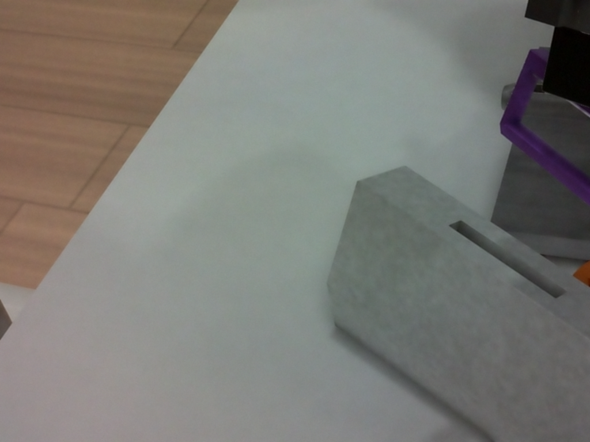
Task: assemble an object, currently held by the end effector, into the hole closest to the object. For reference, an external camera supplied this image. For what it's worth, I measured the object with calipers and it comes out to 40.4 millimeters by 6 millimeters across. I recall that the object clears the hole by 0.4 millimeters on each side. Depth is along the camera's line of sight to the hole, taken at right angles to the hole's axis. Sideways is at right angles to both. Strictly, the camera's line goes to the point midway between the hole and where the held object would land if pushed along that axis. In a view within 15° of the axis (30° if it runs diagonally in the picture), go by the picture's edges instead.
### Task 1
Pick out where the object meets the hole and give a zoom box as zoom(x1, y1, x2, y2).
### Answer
zoom(230, 30, 590, 390)
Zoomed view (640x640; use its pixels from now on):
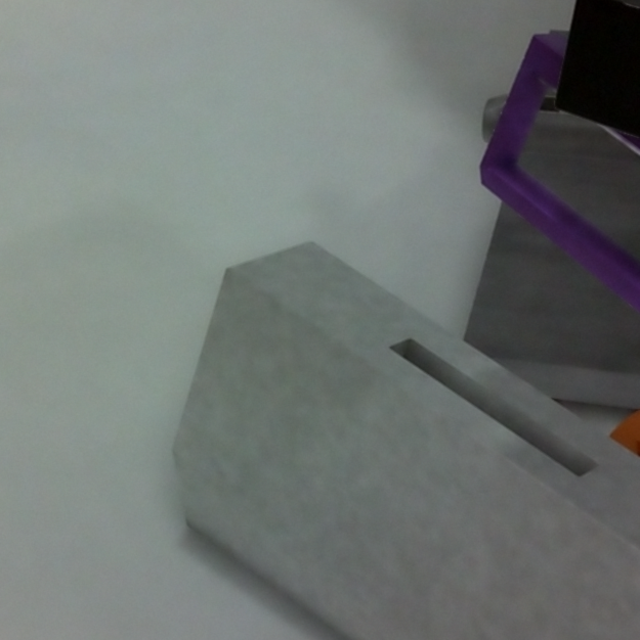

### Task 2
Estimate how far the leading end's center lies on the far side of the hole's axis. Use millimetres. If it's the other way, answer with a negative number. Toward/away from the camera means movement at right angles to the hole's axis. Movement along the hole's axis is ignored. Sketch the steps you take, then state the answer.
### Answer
Leading end at (567, 247), hole at (491, 404)
Gap along the axis ≈ 35.1 mm
Pushed straight in, it lands at (494, 425)
Its miss has a component of 18.3 px nearer to the camera
Scale that way ≈ 2.97 px/mm
Offset = 18.3 / 2.97 = 6.2 mm
Final answer: -6.2

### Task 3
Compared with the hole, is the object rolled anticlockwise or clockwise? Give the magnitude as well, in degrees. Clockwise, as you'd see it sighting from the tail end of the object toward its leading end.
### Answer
clockwise, 12°

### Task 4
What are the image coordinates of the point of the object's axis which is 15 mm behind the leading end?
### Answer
(604, 165)

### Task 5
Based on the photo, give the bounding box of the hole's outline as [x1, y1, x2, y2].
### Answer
[387, 338, 600, 477]

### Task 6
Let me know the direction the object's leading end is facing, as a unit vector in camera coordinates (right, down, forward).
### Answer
[-0.25, 0.81, 0.53]

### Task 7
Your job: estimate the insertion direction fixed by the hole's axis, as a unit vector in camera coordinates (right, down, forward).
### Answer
[-0.22, 0.82, 0.52]

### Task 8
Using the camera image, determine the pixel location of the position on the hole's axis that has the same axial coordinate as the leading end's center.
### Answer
(562, 228)
